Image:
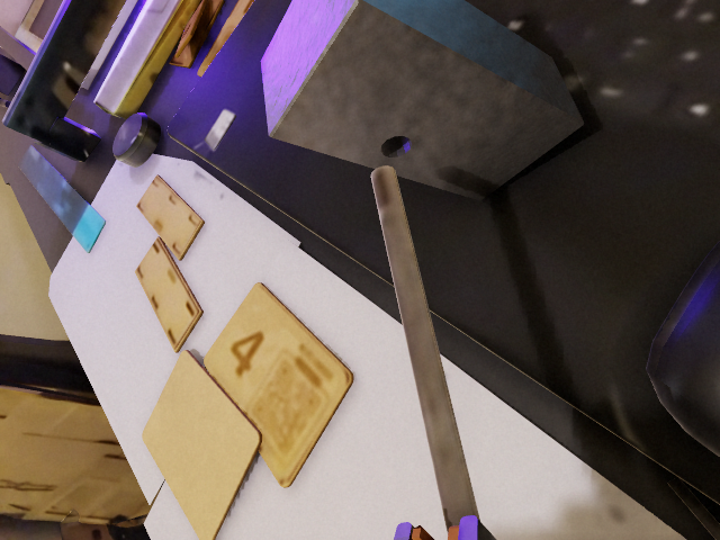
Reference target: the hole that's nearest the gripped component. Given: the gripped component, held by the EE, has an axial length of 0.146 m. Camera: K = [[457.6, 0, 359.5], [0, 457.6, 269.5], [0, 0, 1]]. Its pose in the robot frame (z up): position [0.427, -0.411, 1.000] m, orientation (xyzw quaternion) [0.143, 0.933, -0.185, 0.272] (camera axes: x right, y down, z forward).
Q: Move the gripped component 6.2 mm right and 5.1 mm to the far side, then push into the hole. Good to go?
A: Yes. It's already straight, so go ahead.
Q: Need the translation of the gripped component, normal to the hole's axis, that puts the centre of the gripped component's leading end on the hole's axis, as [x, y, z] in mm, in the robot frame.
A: [-3.8, 0.0, -7.1]
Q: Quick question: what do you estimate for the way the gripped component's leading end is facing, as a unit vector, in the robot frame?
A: [-0.01, -1.00, 0.02]
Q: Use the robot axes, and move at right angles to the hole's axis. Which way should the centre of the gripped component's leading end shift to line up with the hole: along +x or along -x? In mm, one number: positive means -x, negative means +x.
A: 3.8
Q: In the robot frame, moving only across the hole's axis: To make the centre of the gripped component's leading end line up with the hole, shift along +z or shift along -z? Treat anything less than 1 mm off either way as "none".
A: -z
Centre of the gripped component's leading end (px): (383, 173)
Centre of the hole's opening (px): (396, 147)
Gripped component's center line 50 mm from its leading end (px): (417, 322)
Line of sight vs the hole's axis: 51°
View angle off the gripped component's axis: 55°
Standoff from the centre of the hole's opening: 12.8 mm
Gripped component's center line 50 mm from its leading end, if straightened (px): (417, 321)
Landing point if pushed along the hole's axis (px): (375, 142)
